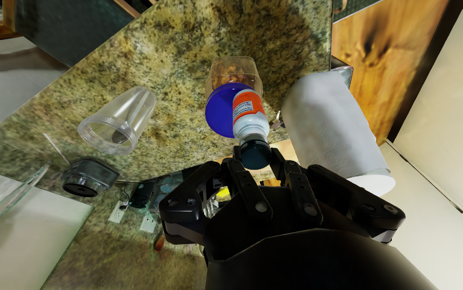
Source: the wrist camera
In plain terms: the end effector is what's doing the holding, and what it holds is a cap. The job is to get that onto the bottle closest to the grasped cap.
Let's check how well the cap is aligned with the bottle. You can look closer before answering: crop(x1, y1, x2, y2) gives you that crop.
crop(200, 100, 300, 200)
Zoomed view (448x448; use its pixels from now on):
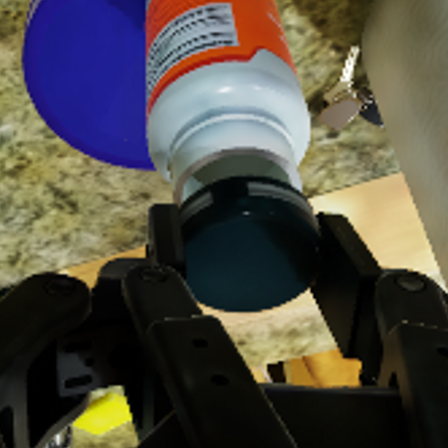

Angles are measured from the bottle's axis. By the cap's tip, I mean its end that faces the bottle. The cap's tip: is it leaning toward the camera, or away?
away

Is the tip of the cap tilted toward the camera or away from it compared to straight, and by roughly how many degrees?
Away from the camera, 4°

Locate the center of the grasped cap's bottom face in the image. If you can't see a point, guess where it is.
(242,229)

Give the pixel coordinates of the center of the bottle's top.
(236,195)

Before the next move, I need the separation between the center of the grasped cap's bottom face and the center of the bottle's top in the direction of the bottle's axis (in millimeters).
12

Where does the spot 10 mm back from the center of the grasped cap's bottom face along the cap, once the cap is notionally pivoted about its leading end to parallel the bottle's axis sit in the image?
(247,258)

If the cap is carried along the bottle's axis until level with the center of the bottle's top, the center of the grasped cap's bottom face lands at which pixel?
(237,196)
